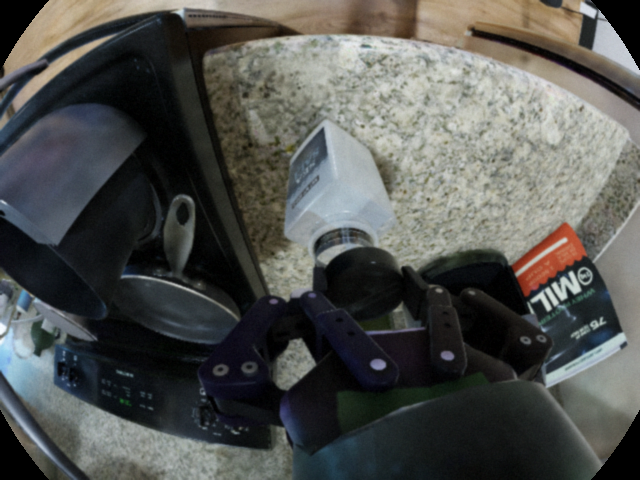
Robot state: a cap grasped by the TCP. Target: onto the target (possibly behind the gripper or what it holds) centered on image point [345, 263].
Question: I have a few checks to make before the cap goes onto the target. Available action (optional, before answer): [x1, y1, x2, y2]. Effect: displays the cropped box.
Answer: [260, 190, 410, 340]
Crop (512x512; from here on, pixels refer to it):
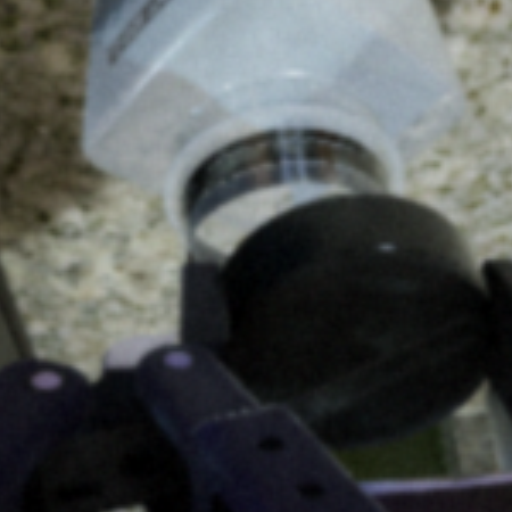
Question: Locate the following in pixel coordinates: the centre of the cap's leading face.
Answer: [347, 297]
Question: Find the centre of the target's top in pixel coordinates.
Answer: [292, 251]
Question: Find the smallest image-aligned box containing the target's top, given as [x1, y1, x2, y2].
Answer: [179, 177, 402, 311]
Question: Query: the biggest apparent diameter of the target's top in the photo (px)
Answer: 224 px
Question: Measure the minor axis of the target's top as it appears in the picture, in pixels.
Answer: 130 px
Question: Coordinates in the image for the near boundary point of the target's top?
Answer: [278, 179]
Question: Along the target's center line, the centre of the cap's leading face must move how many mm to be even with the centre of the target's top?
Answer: 15.6 mm
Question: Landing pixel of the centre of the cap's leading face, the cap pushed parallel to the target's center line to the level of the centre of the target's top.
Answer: [337, 237]
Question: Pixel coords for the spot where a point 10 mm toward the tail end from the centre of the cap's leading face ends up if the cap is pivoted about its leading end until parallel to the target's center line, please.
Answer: [354, 339]
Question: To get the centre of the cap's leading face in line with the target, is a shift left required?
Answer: Yes
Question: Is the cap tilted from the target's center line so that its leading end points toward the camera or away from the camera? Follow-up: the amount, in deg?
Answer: Away, 13 deg
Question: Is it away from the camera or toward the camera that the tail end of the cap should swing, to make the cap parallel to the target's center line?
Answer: Away
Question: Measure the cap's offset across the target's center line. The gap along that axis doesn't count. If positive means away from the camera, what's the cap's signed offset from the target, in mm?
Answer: -2.7 mm
